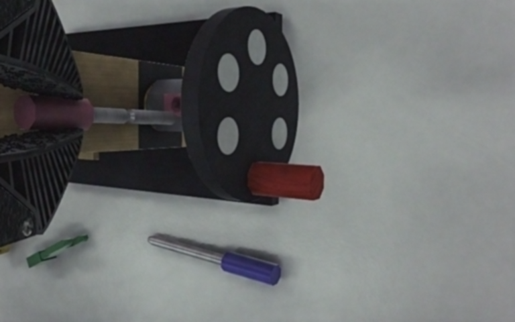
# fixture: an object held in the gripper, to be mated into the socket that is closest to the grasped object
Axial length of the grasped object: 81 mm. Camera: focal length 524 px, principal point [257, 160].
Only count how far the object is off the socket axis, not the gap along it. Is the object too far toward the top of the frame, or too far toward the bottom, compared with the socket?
Too far toward the bottom
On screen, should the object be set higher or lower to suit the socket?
higher
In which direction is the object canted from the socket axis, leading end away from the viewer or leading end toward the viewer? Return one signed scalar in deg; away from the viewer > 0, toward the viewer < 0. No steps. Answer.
0.5
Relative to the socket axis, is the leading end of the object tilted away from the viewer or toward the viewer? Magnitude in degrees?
0.5° away
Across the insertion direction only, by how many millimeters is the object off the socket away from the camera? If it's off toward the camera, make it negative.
-1.8 mm
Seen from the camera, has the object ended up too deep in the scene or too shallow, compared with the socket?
Too shallow
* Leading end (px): [175, 118]
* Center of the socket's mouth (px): [176, 105]
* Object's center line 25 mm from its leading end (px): [138, 116]
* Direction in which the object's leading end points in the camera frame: [0.51, -0.04, 0.86]
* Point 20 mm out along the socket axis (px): [148, 103]
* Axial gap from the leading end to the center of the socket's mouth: 3.0 mm
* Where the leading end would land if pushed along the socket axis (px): [179, 118]
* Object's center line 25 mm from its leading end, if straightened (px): [138, 117]
